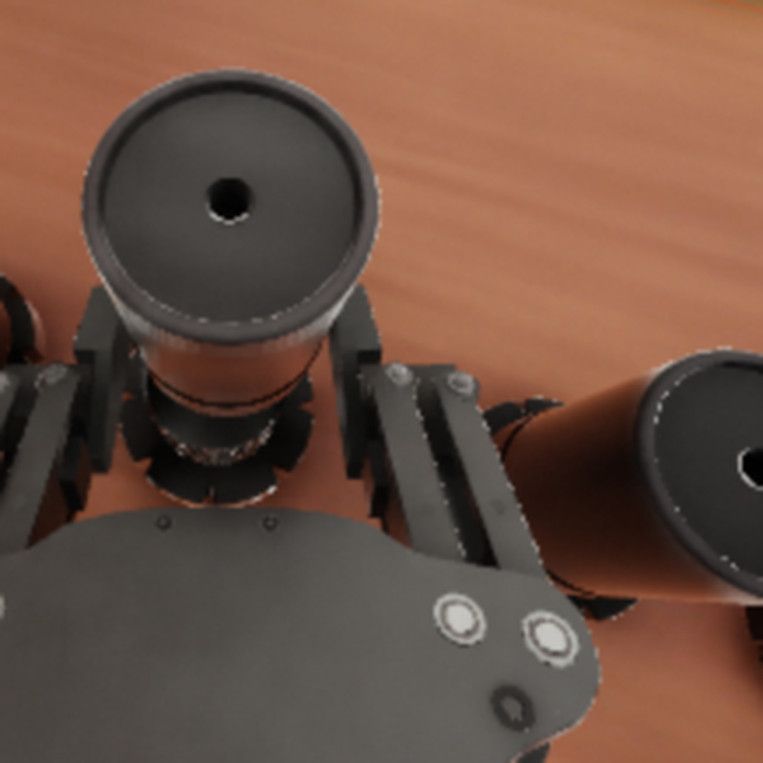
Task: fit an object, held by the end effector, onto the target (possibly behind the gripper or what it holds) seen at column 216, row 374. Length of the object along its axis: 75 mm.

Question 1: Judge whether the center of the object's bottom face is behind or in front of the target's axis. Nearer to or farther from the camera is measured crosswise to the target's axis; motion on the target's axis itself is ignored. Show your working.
Lower end at (226, 324), target at (216, 374)
Gap along the axis ≈ 6.4 mm
Pushed straight on, it lands at (226, 332)
Its miss has a component of 41.6 px away from the viewer
Scale that way ≈ 3.96 px/mm
Offset = 41.6 / 3.96 = 10.5 mm
=> behind
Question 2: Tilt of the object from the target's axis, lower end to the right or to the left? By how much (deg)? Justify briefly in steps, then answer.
Lower end at (226, 324)
50 mm back along its center line: (228, 256)
If it were straight, that would be at (227, 230)
The difference has a component of 0.1 px to the left
At about 5.92 px/mm, that's 0.1 / 5.92 = 0.0 mm
Its tail end leans asin(0.0 / 50) = 0° that way
=> 0°
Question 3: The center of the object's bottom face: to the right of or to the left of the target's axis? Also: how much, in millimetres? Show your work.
Lower end at (226, 324), target at (216, 374)
Gap along the axis ≈ 6.4 mm
Pushed straight on, it lands at (226, 332)
Its miss has a component of 10.5 px to the right
Scale that way ≈ 4.08 px/mm
Offset = 10.5 / 4.08 = 2.6 mm
=> 2.6 mm right
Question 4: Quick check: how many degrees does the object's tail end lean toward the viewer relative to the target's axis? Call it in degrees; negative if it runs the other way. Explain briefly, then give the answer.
If it were straight, the object would be seen about 19° from end-on
It's seen about 13° from end-on
Its tail end leans 19 - 13 = 6° toward the viewer, so its lower end points away from the viewer
=> +6
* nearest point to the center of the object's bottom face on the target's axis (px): (216, 367)
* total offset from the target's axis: 10.8 mm
